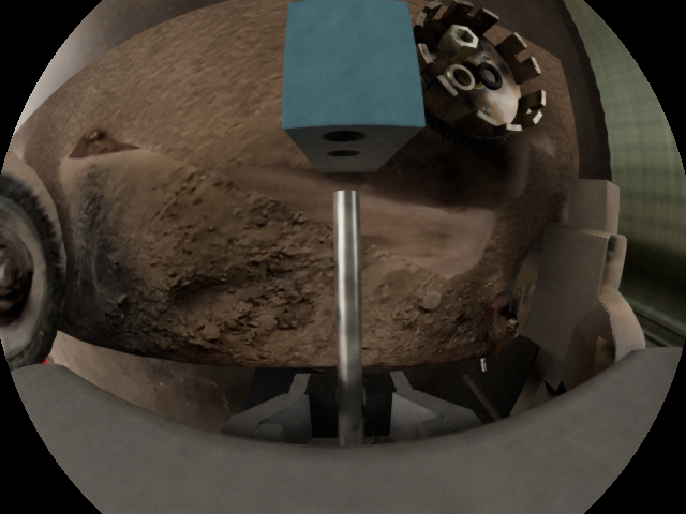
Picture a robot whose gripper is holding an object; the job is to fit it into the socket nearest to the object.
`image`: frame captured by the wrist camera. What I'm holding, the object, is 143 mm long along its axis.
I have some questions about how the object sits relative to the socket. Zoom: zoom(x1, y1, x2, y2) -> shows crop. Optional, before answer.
zoom(220, 60, 450, 290)
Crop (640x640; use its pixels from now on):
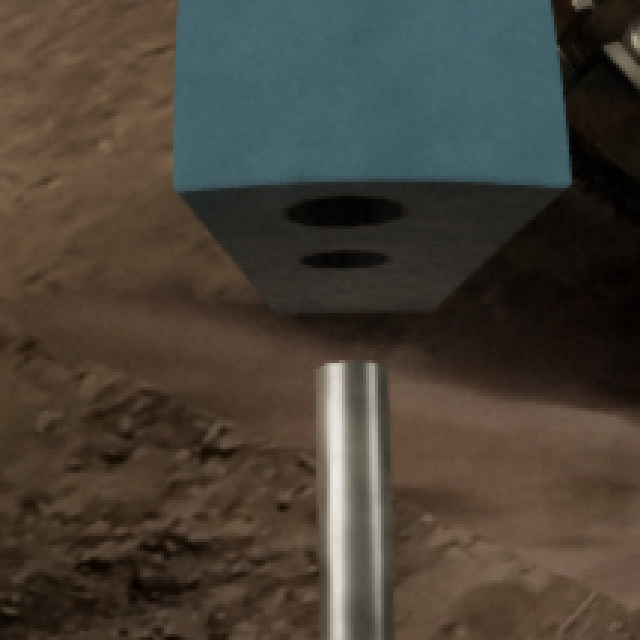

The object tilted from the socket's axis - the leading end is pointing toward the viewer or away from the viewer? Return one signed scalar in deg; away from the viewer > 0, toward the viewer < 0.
+14

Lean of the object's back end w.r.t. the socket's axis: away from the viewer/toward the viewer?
Toward

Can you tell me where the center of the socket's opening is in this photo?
[345, 213]

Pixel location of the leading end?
[351, 371]

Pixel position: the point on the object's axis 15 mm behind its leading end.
[354, 496]

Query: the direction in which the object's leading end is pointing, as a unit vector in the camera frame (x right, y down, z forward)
[-0.02, -1.00, 0.01]

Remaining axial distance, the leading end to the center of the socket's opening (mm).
19.8 mm

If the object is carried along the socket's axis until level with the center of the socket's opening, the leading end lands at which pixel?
[346, 212]

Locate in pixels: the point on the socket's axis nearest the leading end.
[350, 372]
